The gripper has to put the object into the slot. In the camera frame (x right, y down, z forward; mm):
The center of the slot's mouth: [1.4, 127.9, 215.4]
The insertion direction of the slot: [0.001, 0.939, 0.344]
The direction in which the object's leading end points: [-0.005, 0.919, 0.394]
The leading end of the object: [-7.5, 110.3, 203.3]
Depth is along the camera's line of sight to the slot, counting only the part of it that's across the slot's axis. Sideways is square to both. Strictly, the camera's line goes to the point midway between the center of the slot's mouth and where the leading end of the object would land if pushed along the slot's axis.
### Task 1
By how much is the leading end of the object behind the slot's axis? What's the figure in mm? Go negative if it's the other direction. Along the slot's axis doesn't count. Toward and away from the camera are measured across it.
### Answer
-5.1

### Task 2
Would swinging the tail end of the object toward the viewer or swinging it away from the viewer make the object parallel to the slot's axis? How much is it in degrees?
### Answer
away, 3°

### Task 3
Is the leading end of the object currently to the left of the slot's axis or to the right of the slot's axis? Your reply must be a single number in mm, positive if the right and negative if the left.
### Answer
-9.0
